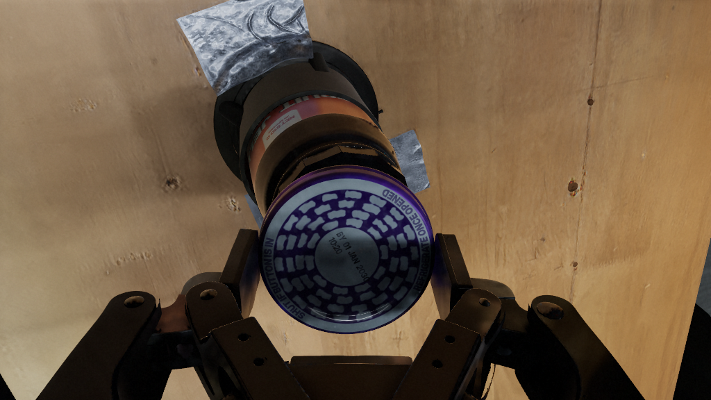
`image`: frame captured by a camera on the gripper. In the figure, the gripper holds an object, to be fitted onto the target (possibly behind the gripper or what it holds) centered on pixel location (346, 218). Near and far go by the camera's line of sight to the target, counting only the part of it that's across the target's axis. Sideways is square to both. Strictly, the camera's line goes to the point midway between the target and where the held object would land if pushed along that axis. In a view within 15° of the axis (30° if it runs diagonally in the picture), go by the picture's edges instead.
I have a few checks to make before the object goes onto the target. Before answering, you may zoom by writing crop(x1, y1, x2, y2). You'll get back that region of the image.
crop(160, 90, 470, 400)
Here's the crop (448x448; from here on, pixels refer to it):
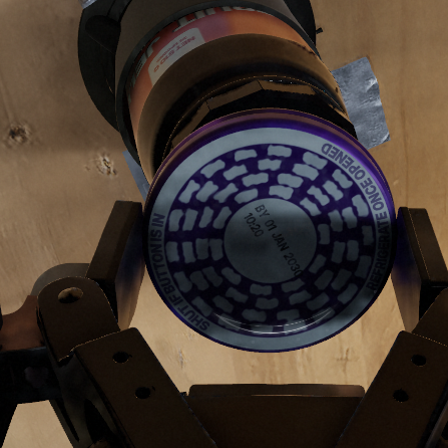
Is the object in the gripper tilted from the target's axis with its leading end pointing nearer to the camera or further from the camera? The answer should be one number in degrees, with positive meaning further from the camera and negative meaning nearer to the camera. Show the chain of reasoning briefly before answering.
Leading end at (269, 229)
10 mm back along its center line: (270, 245)
If it were straight, that would be at (279, 249)
The difference has a component of 6.3 px nearer to the camera
At about 3.23 px/mm, that's 6.3 / 3.23 = 2.0 mm
Its back end leans asin(2.0 / 10) = 12° that way, so its leading end points further from the camera
Answer: 12
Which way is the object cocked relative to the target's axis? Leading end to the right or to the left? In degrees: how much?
9° right
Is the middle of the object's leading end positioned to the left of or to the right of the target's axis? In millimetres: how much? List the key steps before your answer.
Leading end at (269, 229), target at (268, 185)
Gap along the axis ≈ 23.9 mm
Pushed straight on, it lands at (251, 187)
Its miss has a component of 17.3 px to the left
Scale that way ≈ 3.4 px/mm
Offset = 17.3 / 3.4 = 5.1 mm
Answer: 5.1 mm left
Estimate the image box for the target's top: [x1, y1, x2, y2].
[167, 90, 365, 270]
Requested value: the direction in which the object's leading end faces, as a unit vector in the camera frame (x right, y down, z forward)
[-0.03, -0.33, 0.94]
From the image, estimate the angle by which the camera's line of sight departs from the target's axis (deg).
31
